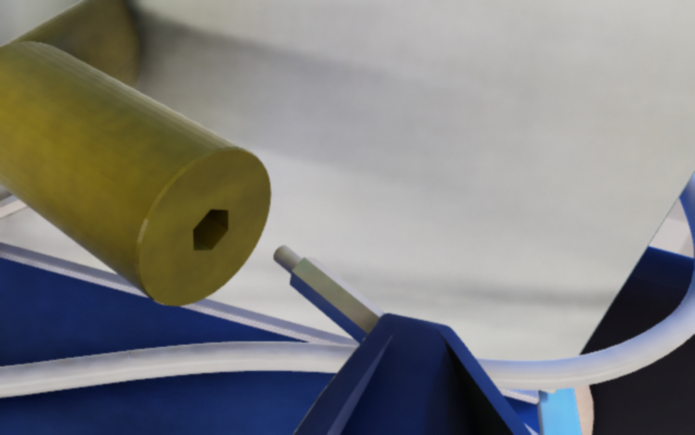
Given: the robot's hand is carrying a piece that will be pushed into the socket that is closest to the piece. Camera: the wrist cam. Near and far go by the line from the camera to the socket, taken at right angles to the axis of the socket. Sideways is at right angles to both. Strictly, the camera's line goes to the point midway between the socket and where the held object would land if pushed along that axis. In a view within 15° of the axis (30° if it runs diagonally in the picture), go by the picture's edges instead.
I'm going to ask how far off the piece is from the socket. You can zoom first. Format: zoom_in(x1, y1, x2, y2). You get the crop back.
zoom_in(130, 120, 440, 430)
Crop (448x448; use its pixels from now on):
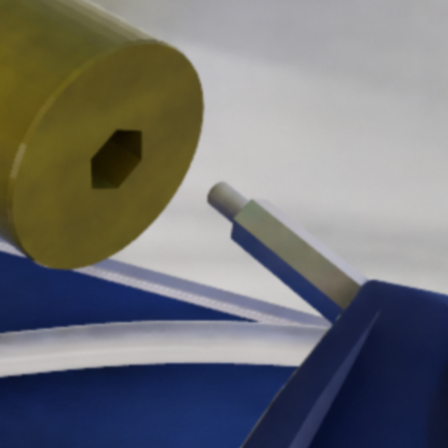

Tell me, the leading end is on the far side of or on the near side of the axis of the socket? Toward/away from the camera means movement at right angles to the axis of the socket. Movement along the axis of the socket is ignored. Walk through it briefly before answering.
Leading end at [215, 191], socket at [117, 159]
Gap along the axis ≈ 14.3 mm
Pushed straight in, it lands at [123, 134]
Its miss has a component of 8.8 px to the near side
Scale that way ≈ 5.34 px/mm
Offset = 8.8 / 5.34 = 1.6 mm
Final answer: near side

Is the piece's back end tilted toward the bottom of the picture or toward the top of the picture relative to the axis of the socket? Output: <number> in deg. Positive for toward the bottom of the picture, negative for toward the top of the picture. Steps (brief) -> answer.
Leading end at [215, 191]
10 mm back along its center line: [281, 245]
If it were straight, that would be at [288, 236]
The difference has a component of 11.1 px toward the bottom of the picture
At about 9.9 px/mm, that's 11.1 / 9.9 = 1.1 mm
Its back end leans asin(1.1 / 10) = 6° that way, so its leading end points toward the top of the picture
Final answer: +6

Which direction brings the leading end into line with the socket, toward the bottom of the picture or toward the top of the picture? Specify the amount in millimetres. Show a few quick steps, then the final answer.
Leading end at [215, 191], socket at [117, 159]
Gap along the axis ≈ 14.3 mm
Pushed straight in, it lands at [123, 134]
Its miss has a component of 24.2 px toward the top of the picture
Scale that way ≈ 8.82 px/mm
Offset = 24.2 / 8.82 = 2.7 mm
Final answer: down, 2.7 mm

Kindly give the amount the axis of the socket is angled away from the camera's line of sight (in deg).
53 deg

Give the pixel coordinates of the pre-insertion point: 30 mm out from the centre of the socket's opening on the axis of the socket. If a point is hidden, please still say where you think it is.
[323, 290]

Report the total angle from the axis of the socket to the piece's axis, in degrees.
6 deg
